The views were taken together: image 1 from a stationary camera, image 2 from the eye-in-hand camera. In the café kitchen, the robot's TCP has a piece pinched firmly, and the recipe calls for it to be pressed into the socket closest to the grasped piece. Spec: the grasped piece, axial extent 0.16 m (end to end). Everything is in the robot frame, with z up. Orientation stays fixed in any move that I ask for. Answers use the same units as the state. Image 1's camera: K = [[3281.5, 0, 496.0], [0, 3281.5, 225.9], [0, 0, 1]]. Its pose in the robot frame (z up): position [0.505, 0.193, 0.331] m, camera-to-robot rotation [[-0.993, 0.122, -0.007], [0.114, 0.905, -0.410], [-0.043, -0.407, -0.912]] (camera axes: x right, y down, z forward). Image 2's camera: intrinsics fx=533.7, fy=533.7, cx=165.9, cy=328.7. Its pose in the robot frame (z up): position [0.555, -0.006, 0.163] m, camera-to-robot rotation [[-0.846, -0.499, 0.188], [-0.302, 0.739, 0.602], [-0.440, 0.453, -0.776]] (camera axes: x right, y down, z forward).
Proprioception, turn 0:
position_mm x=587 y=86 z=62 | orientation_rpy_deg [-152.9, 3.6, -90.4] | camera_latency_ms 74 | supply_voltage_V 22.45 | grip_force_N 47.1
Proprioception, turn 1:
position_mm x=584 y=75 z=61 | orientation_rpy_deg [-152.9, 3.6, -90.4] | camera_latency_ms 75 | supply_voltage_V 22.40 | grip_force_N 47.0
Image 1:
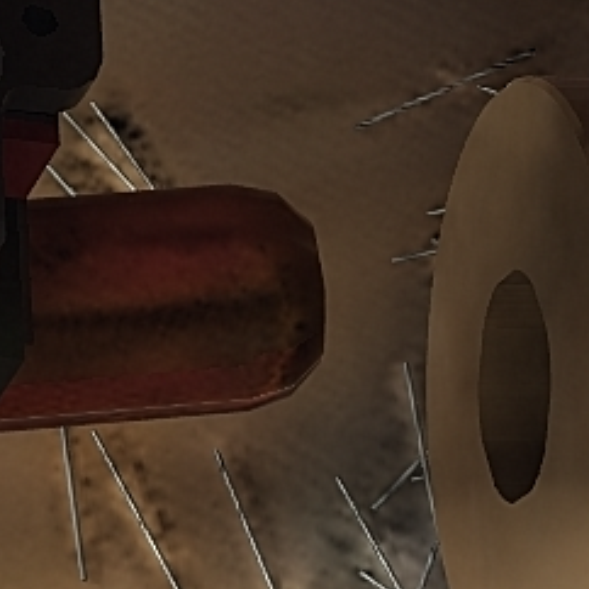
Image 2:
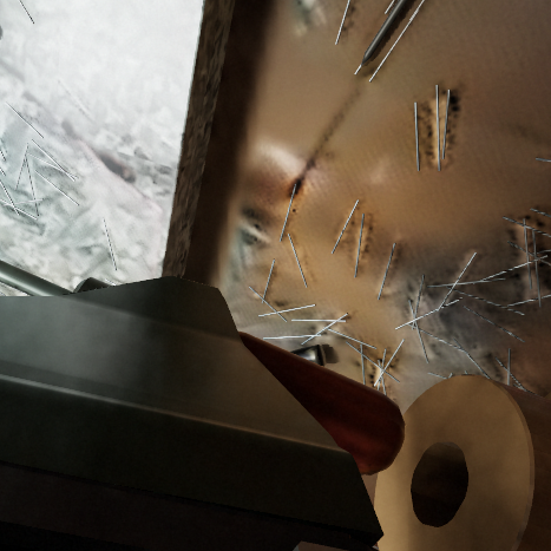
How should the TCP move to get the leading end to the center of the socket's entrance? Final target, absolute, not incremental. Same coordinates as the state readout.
x=568 y=84 z=54

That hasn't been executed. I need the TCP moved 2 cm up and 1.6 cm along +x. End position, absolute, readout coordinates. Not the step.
x=600 y=75 z=81
